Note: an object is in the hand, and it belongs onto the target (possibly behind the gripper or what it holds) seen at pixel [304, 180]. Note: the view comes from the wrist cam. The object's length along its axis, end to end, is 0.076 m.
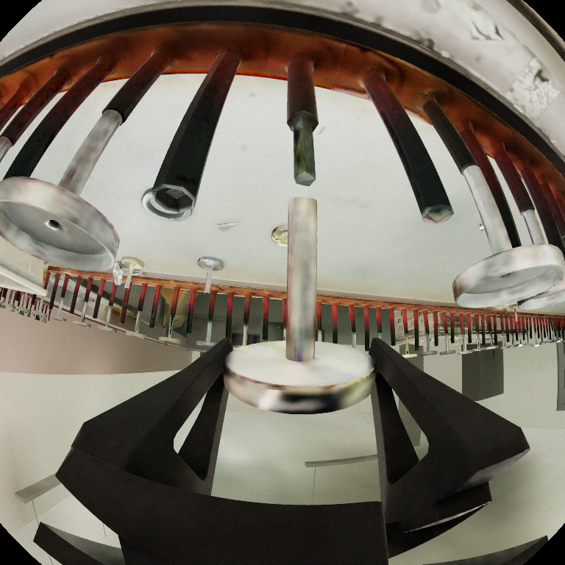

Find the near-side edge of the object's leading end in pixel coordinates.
[302, 196]
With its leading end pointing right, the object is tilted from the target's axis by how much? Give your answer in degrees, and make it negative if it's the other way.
-1
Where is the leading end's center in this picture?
[302, 201]
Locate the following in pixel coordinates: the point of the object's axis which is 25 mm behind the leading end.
[302, 259]
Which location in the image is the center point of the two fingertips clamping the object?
[300, 350]
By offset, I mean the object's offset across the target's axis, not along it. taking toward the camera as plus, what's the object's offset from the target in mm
-9.0 mm
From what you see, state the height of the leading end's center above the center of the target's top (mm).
4.1
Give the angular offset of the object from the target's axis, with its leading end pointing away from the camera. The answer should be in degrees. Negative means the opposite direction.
-20
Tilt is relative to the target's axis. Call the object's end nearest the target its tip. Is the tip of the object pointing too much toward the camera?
Yes
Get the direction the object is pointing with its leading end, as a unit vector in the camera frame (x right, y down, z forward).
[0.02, -1.00, -0.01]
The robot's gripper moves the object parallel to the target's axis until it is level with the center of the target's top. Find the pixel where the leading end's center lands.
[302, 194]
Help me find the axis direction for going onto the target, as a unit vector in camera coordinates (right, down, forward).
[0.05, -0.95, 0.32]
